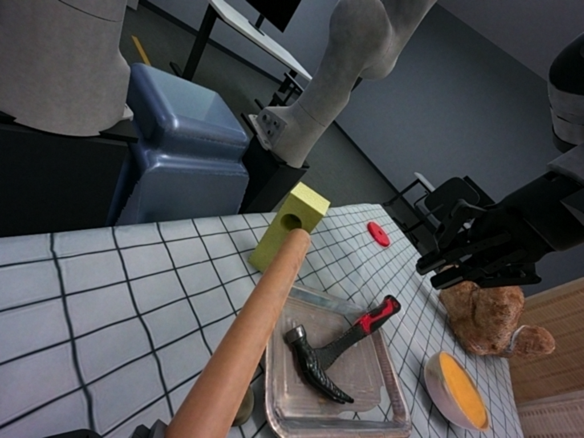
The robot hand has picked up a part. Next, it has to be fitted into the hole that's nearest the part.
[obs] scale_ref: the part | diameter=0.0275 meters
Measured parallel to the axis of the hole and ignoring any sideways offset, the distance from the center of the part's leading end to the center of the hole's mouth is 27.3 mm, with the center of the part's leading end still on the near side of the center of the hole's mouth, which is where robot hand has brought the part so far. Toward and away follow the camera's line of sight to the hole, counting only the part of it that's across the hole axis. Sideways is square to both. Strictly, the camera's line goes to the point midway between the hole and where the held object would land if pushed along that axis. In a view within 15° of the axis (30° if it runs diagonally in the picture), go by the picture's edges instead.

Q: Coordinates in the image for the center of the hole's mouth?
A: [290, 224]

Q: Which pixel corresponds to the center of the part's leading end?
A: [299, 238]

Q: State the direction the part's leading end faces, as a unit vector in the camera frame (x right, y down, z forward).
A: [0.30, -0.45, 0.84]

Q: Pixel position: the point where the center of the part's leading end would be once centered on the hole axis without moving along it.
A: [283, 234]

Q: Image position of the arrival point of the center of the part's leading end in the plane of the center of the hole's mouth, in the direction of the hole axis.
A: [305, 227]

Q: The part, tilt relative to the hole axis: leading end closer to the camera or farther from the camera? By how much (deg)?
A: 1° closer

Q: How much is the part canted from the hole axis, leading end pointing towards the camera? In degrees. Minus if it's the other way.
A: +1
